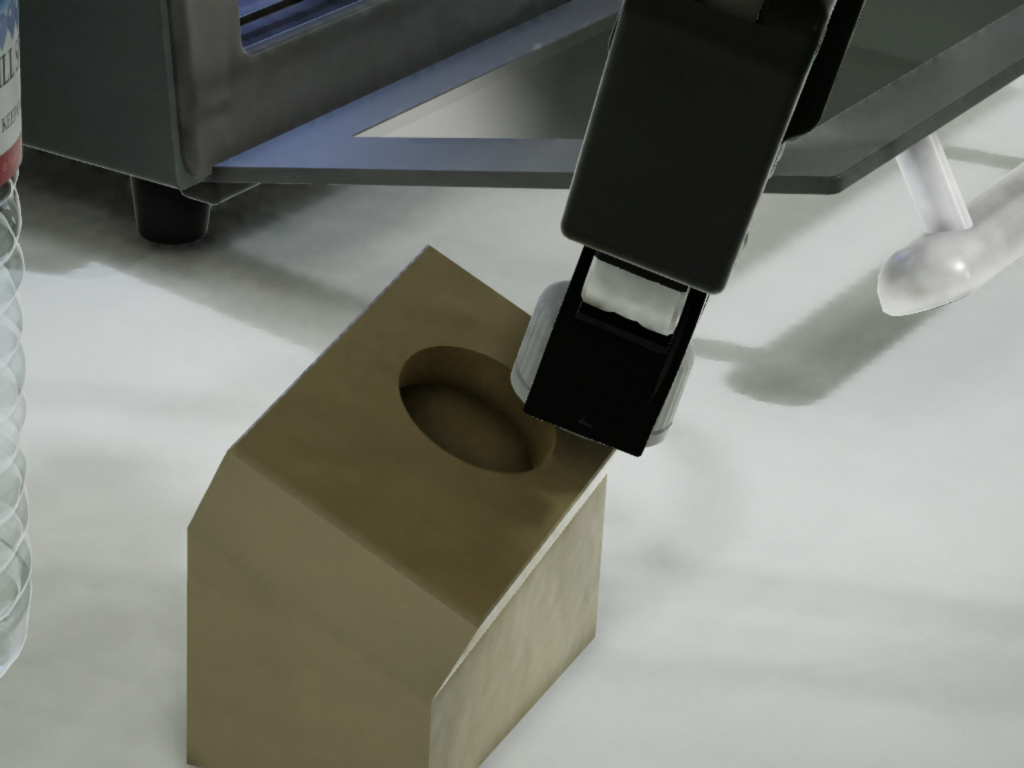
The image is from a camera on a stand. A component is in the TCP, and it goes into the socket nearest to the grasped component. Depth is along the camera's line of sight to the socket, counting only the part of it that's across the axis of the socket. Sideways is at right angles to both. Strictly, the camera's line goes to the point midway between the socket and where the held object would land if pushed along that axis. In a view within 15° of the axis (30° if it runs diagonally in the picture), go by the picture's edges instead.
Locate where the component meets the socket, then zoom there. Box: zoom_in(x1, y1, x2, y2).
zoom_in(280, 180, 810, 710)
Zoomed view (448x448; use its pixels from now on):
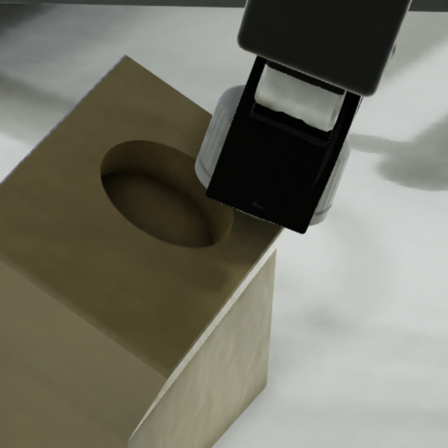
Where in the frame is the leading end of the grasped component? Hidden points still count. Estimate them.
(261, 187)
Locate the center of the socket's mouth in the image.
(167, 193)
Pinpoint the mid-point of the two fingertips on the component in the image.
(276, 176)
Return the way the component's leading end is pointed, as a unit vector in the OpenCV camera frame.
[-0.31, 0.83, 0.46]
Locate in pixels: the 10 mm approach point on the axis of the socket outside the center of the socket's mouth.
(186, 161)
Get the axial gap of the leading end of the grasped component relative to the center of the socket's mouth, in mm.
9
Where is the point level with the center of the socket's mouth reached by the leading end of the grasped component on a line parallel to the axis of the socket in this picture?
(244, 214)
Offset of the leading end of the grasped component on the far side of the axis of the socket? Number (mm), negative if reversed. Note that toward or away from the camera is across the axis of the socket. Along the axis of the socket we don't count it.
+7
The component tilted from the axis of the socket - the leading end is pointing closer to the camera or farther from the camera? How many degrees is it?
12.4° closer
